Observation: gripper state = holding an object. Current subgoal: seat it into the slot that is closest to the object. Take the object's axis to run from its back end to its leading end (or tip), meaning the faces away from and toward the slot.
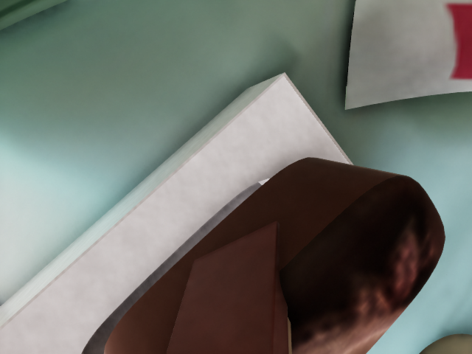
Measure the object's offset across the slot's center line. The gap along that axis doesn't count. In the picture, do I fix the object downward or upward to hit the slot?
Fix it downward in the picture.
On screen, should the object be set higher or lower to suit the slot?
lower
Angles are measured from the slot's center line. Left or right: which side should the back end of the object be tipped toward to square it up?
Left
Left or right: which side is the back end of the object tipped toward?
Right
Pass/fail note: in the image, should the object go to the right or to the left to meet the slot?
To the left
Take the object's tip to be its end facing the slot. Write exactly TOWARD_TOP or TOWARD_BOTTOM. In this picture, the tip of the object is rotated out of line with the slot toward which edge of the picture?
TOWARD_TOP
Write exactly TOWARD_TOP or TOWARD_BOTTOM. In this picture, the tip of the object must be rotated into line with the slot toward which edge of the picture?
TOWARD_BOTTOM
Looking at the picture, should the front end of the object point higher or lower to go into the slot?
lower
